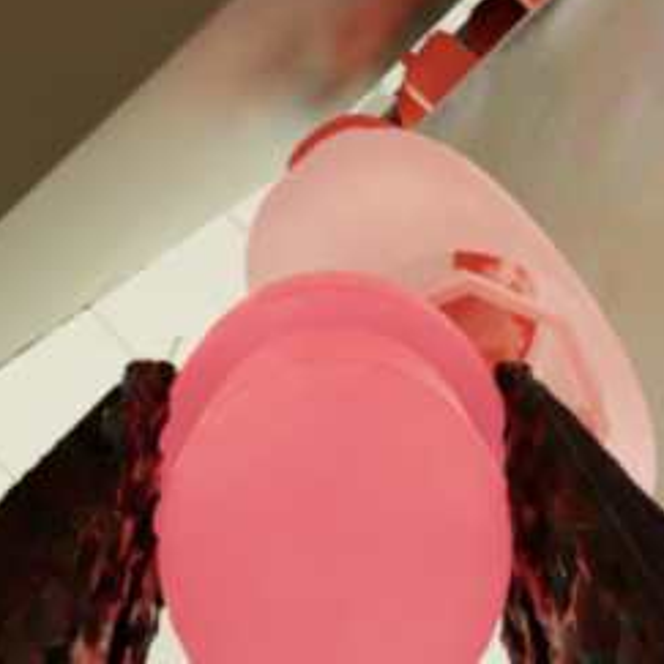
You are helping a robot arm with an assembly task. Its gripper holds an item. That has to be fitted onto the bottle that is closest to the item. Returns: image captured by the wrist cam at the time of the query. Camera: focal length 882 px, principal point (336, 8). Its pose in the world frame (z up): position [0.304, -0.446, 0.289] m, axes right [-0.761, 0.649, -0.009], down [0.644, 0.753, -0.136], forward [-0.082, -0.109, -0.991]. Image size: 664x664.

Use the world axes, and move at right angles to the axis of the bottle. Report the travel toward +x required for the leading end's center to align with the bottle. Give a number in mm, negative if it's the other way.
-13

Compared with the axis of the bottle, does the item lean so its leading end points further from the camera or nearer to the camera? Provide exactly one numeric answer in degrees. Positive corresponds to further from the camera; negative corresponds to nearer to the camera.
3

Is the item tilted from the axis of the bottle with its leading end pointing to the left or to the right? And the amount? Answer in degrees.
2° left

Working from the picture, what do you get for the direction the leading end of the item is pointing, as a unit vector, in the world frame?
[0.05, 0.04, -1.00]

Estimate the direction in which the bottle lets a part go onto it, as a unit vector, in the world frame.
[0.00, 0.00, -1.00]

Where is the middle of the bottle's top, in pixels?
(470, 422)

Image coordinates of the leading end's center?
(334, 446)

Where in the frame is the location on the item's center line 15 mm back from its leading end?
(334, 494)

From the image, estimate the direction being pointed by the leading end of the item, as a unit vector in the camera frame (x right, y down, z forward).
[-0.01, 0.20, 0.98]

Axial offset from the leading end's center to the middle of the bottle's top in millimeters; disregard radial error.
2 mm
